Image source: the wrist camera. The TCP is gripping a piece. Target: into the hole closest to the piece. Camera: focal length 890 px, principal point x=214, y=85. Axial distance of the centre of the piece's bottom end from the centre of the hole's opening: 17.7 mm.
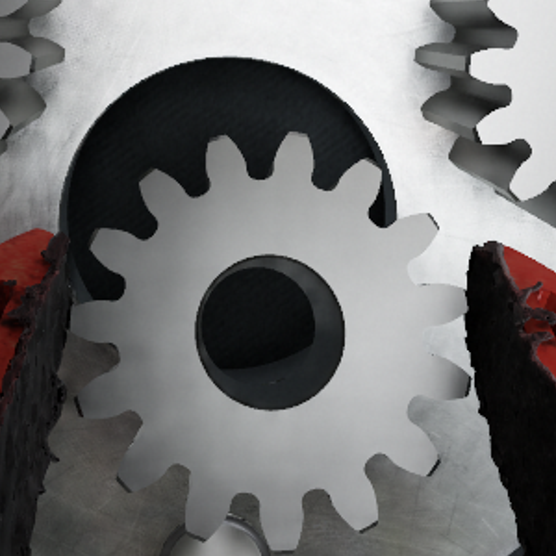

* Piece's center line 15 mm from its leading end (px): x=264, y=328
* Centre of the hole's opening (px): x=228, y=225
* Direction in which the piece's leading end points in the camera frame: [0.00, 0.24, 0.97]
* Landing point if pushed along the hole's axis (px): x=249, y=284
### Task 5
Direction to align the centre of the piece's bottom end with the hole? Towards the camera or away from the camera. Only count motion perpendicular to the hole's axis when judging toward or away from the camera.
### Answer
Towards
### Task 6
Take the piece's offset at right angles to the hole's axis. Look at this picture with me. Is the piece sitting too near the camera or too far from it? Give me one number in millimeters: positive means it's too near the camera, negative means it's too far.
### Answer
-9 mm
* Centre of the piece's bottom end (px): x=257, y=325
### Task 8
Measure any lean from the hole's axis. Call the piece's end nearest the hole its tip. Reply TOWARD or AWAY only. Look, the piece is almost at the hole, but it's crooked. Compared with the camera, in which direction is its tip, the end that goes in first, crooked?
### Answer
AWAY
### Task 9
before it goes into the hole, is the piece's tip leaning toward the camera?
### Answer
no
